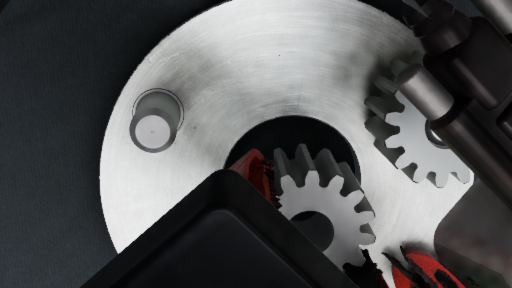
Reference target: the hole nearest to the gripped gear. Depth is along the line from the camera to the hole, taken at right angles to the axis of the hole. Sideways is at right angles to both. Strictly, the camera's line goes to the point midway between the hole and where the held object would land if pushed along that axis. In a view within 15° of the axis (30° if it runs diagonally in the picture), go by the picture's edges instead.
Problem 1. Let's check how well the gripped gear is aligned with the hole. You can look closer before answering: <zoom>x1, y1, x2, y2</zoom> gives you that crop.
<zoom>170, 48, 410, 288</zoom>
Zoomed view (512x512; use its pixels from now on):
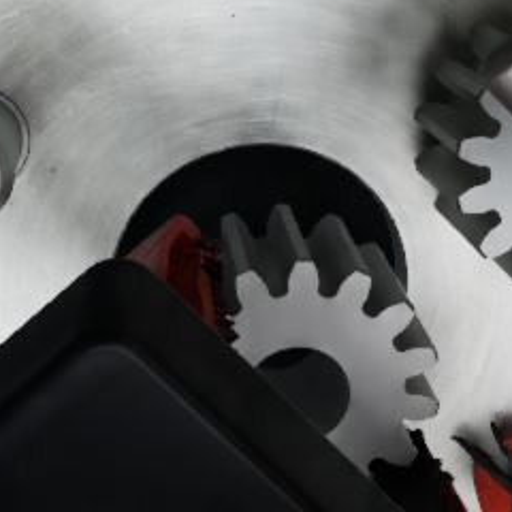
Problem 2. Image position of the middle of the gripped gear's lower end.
(275, 326)
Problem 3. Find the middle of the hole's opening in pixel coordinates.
(259, 290)
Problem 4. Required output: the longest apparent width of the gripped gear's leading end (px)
258
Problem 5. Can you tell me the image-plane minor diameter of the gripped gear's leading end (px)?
236
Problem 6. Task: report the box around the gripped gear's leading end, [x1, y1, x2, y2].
[145, 203, 402, 442]
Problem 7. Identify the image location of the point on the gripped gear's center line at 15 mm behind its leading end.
(287, 365)
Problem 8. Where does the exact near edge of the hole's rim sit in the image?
(203, 157)
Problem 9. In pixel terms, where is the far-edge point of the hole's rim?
(311, 415)
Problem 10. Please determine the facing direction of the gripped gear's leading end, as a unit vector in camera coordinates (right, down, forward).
[-0.06, -0.30, 0.95]
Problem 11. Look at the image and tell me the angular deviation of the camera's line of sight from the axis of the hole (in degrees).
21.0
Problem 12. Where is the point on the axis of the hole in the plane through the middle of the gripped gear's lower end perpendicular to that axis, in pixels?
(268, 311)
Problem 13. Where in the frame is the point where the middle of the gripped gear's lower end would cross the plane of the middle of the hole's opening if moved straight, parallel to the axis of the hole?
(266, 304)
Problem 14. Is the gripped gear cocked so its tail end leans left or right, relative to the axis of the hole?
left
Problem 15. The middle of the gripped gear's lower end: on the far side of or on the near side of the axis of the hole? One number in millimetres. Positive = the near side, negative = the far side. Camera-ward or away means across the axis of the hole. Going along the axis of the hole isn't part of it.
-2.9
